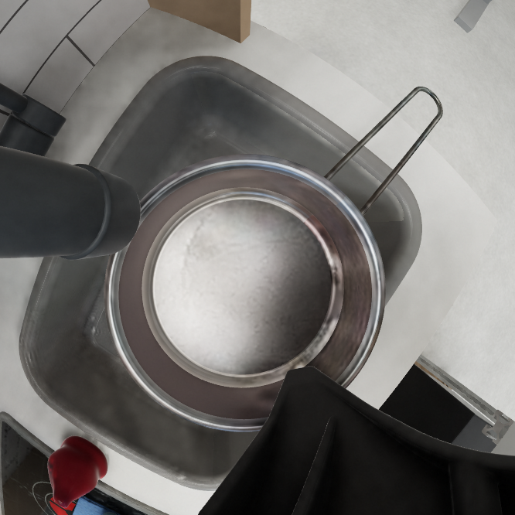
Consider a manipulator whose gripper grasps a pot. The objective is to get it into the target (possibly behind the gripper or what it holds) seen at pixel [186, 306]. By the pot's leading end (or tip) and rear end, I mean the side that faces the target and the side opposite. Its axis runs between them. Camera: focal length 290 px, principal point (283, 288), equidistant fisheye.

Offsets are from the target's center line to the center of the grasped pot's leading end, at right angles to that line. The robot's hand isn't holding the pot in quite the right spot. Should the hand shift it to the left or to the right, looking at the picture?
It should shift it to the left.
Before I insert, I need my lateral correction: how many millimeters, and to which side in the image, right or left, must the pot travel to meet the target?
30 mm, left
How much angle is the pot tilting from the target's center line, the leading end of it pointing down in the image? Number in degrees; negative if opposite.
1
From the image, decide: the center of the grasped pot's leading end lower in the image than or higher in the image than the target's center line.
higher
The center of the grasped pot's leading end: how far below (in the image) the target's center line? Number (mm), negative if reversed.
-11
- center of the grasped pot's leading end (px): (244, 291)
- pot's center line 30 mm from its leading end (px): (249, 307)
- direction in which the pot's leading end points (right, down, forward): [-0.19, -0.16, 0.97]
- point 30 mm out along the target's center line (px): (171, 324)
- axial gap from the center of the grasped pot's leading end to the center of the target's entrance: 20 mm
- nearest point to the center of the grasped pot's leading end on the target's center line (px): (177, 317)
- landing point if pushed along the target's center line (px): (244, 283)
